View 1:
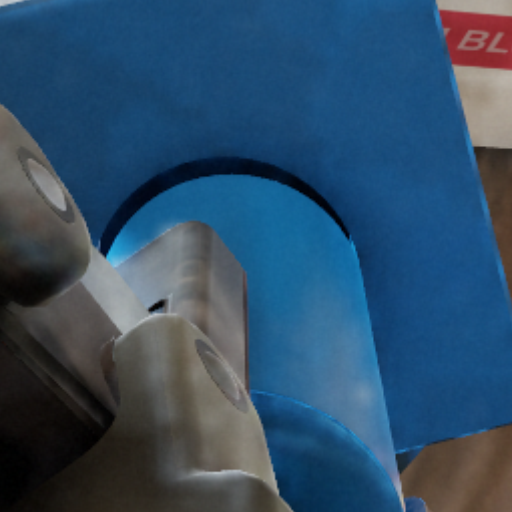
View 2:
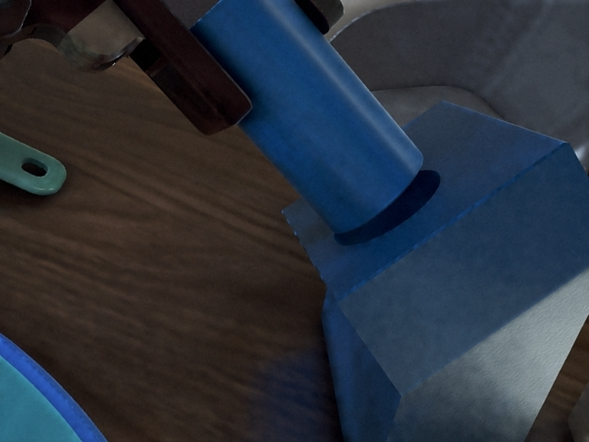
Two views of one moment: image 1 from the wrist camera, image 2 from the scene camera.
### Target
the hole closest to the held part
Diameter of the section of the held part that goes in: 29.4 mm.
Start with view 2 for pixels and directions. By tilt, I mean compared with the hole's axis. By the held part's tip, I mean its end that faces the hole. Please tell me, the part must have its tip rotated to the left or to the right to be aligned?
To the left.
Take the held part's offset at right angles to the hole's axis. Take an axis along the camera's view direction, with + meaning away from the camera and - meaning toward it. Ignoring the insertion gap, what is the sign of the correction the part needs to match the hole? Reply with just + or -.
+
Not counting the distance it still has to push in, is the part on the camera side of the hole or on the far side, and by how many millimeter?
On the camera side, 0.6 mm.
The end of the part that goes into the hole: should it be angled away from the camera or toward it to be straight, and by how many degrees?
Away from the camera, 2°
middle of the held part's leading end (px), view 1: (231, 299)
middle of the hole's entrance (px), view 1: (225, 292)
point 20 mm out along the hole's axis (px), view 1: (226, 333)
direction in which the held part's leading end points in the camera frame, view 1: [0.01, -0.22, 0.97]
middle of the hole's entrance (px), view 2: (386, 206)
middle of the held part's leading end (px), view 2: (377, 193)
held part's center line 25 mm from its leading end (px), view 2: (311, 118)
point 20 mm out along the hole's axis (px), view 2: (344, 142)
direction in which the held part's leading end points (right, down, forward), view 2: [0.65, 0.72, 0.25]
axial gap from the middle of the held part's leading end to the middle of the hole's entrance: 0.46 cm
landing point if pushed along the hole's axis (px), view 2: (386, 207)
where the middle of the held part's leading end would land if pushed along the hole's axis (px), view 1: (231, 291)
